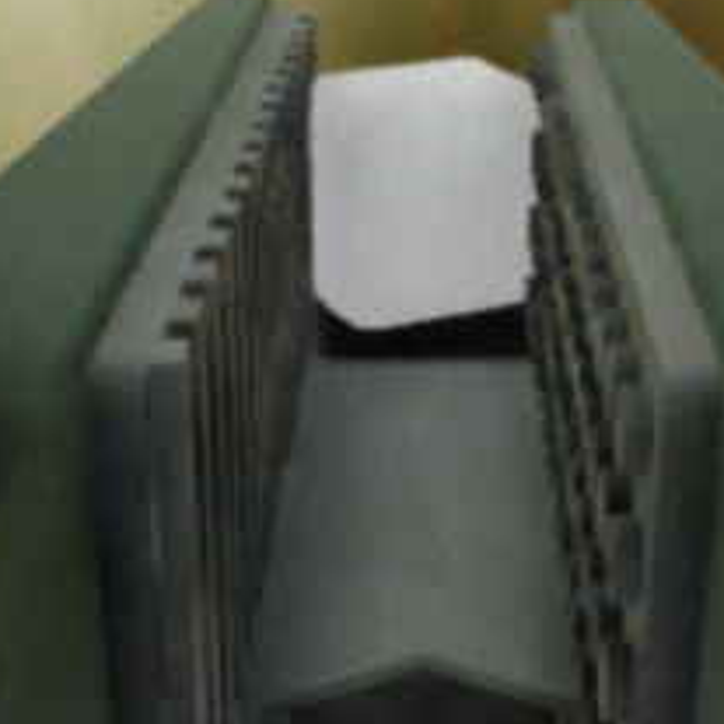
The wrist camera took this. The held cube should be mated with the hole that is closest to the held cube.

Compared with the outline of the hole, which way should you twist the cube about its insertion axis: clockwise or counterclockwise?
Twist it clockwise.

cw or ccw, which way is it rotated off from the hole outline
ccw

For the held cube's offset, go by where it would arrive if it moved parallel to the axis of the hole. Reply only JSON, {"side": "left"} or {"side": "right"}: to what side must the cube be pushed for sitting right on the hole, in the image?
{"side": "right"}

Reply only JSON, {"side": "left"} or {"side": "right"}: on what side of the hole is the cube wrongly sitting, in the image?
{"side": "left"}

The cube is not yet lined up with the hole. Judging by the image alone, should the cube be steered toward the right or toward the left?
Toward the right

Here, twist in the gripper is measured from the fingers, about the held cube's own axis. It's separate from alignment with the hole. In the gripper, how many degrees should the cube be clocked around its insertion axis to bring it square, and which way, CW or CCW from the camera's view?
23.9° CW

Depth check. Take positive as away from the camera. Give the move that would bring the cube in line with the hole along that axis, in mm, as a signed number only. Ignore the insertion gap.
+3.2

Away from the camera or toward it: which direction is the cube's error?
Toward the camera.

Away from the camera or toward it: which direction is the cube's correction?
Away from the camera.
